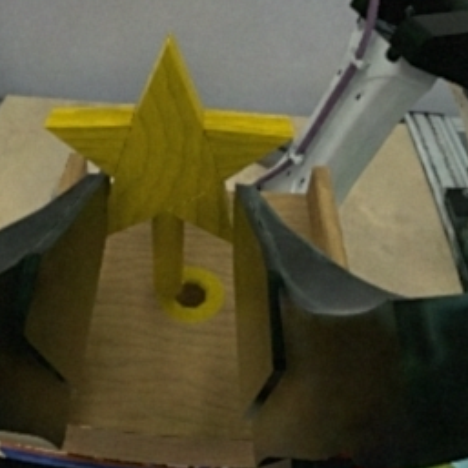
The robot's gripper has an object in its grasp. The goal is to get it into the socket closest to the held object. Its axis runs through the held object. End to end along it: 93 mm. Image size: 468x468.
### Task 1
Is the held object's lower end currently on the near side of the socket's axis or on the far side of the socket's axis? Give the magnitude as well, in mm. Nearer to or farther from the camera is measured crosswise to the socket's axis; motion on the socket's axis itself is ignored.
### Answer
Near side, 0.9 mm
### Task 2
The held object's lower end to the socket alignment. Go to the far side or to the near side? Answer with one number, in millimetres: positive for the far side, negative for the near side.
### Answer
0.9
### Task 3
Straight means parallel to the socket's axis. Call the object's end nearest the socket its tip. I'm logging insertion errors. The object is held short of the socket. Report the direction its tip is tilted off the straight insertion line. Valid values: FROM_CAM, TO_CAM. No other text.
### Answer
TO_CAM
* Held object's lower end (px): (168,290)
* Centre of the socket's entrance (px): (190,293)
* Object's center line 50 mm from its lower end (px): (168,175)
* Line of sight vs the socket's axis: 32.9°
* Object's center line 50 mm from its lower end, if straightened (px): (167,192)
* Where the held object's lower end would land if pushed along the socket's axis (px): (168,295)
